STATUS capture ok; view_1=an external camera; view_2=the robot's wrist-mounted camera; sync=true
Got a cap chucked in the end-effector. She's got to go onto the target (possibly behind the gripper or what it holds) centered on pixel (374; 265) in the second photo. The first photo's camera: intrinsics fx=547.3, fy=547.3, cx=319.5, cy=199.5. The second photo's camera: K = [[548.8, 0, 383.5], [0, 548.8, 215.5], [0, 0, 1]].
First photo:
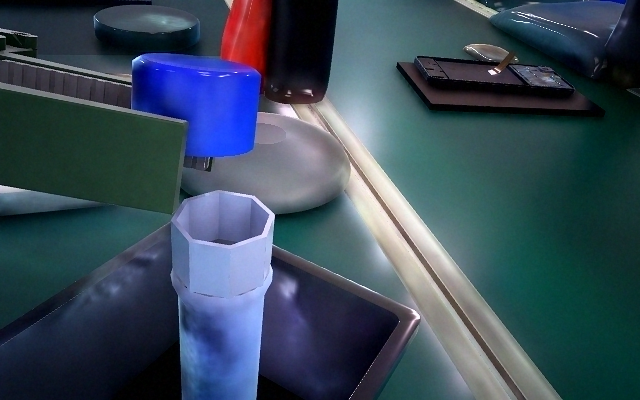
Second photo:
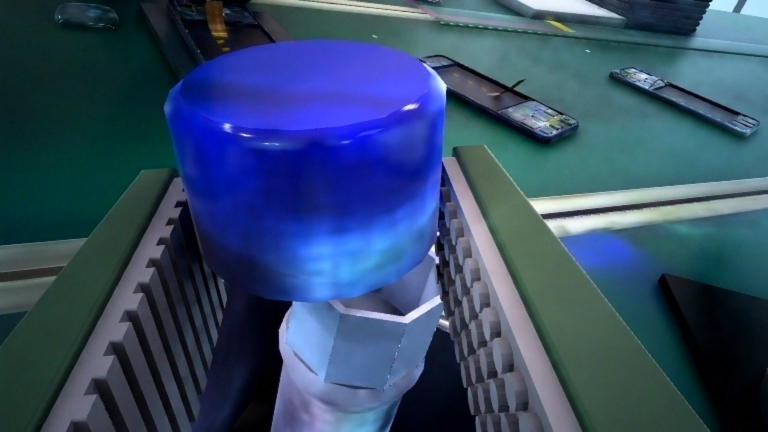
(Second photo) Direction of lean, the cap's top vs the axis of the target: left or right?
left
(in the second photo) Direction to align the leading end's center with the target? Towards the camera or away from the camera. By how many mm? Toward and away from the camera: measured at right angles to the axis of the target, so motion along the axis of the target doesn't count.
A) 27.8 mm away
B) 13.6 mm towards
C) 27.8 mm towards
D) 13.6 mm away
D
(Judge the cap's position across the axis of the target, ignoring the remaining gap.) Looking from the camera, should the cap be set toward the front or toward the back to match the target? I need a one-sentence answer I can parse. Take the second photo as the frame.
It should be set toward the back.
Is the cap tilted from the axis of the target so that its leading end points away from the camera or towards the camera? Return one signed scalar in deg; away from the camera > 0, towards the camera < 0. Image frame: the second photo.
+1
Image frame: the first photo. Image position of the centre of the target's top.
(223, 217)
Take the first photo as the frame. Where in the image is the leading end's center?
(193, 139)
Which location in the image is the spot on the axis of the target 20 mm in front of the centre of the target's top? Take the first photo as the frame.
(225, 154)
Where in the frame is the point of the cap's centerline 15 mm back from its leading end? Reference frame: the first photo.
(197, 86)
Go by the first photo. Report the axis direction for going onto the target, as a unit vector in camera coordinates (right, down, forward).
[-0.11, 0.84, 0.54]
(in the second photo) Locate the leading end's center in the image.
(320, 220)
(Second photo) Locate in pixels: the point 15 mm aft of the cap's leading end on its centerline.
(312, 125)
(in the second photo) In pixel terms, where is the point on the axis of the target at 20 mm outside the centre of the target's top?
(400, 173)
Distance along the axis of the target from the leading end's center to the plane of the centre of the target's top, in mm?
16.6 mm
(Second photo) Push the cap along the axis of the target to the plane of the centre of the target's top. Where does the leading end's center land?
(304, 302)
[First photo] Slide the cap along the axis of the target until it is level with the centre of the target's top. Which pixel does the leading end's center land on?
(194, 189)
